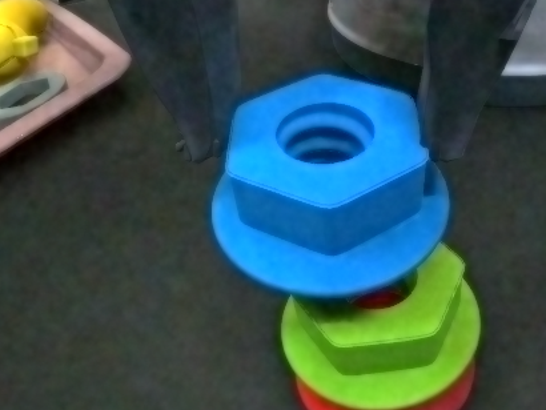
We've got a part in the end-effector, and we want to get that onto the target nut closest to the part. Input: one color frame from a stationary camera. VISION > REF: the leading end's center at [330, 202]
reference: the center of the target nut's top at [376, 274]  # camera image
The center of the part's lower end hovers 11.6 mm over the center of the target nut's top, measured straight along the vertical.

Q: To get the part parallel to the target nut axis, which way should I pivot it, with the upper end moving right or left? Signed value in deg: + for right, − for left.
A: -3.8
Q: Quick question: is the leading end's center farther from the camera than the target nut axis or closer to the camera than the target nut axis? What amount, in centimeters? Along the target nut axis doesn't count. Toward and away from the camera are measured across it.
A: 0.49 cm farther
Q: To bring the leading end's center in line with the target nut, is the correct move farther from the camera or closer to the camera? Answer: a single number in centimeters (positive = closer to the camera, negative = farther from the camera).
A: 0.49
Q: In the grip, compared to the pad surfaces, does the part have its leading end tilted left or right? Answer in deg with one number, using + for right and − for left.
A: 0.2
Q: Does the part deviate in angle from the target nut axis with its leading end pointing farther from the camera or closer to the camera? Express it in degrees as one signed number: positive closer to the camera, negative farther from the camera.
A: -3.7
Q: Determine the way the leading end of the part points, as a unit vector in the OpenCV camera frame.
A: [0.04, 0.68, 0.73]
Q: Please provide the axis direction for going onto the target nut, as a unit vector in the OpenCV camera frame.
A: [0.11, 0.72, 0.69]
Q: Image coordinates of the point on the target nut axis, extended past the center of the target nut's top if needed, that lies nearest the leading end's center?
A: [371, 220]
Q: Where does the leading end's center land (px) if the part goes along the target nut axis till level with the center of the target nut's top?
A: [338, 255]
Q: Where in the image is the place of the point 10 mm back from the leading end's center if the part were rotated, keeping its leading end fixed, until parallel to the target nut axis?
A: [321, 146]
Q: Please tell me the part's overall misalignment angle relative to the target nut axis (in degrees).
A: 5.3
